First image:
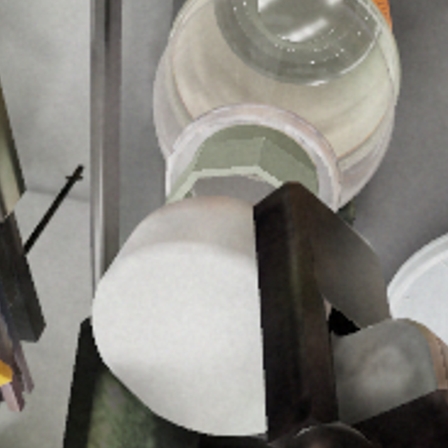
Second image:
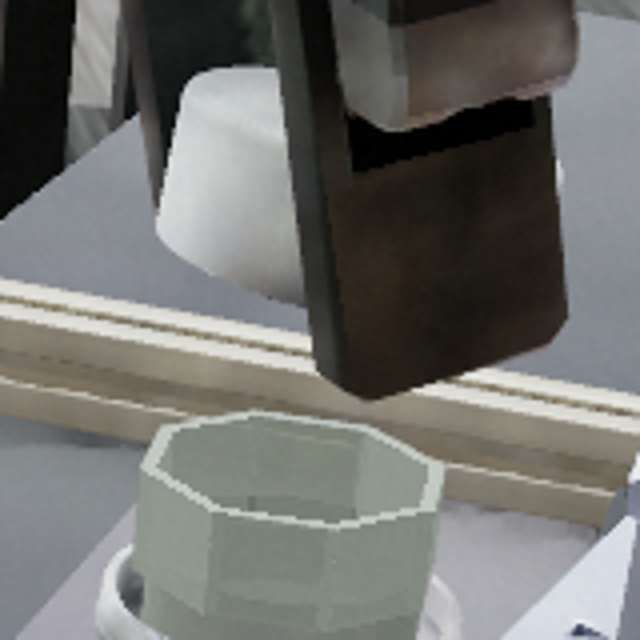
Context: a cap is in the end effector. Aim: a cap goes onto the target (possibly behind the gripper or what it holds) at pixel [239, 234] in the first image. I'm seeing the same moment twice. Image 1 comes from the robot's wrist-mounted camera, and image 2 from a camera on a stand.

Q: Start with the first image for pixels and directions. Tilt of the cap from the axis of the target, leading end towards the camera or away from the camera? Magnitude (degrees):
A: 4° away
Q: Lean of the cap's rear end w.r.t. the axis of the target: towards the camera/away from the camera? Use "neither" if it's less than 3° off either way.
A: Towards
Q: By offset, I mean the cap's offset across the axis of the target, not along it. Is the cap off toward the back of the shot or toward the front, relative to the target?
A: Toward the front
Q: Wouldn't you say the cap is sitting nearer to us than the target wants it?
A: Yes
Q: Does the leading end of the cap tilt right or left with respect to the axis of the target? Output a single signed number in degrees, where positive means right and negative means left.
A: 6
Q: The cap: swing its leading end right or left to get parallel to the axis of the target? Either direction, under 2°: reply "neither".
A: Left
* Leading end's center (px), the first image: (227, 295)
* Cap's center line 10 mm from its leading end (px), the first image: (208, 335)
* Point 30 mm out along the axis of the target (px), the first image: (207, 353)
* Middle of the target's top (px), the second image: (294, 467)
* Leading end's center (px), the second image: (345, 268)
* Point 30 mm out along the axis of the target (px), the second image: (328, 154)
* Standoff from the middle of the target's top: 20.3 mm
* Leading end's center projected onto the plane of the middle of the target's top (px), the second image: (322, 478)
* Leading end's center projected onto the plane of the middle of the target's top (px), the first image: (246, 220)
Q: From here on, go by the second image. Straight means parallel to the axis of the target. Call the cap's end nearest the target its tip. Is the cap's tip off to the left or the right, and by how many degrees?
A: The left, 6°
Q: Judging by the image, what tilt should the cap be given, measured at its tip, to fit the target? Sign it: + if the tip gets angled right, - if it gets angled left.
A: 6°
